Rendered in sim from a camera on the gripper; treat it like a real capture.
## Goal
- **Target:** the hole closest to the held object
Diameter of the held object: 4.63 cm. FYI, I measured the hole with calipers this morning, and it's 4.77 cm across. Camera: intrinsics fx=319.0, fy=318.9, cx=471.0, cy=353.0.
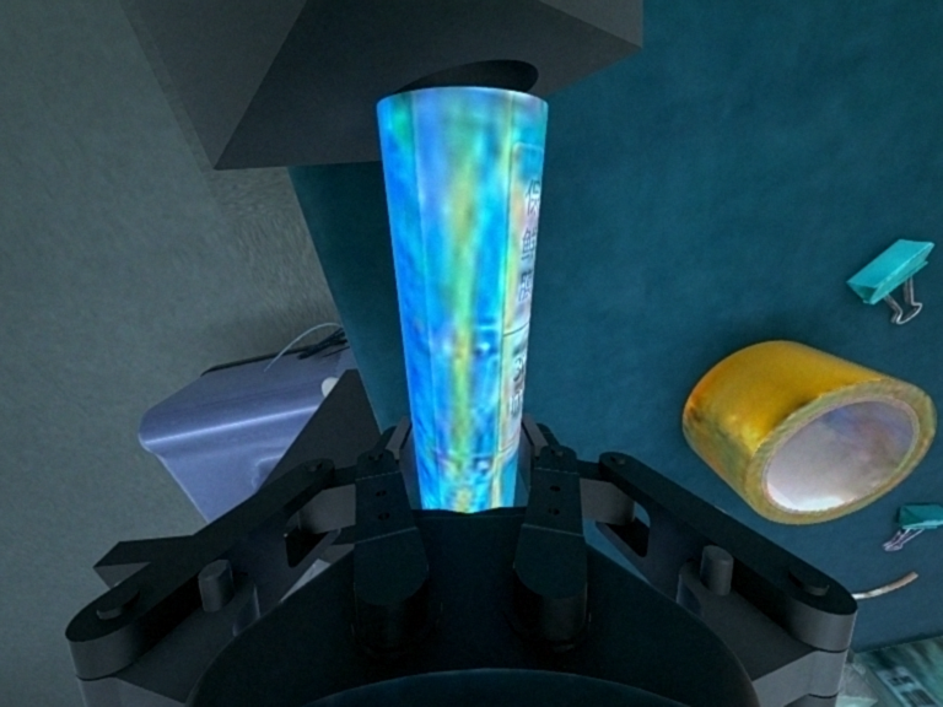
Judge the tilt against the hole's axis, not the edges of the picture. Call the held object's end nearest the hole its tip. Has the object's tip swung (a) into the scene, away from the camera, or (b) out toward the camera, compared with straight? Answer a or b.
b
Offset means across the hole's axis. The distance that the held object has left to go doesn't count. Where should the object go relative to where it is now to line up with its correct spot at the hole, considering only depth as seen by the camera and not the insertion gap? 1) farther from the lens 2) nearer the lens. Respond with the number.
1
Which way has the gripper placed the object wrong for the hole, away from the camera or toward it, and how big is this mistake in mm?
Toward the camera, 9.0 mm.
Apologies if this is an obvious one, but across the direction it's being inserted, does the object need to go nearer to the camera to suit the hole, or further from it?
further
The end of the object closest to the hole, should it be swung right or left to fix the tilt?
It should be swung left.
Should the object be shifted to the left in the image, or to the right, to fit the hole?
It should be shifted to the left.
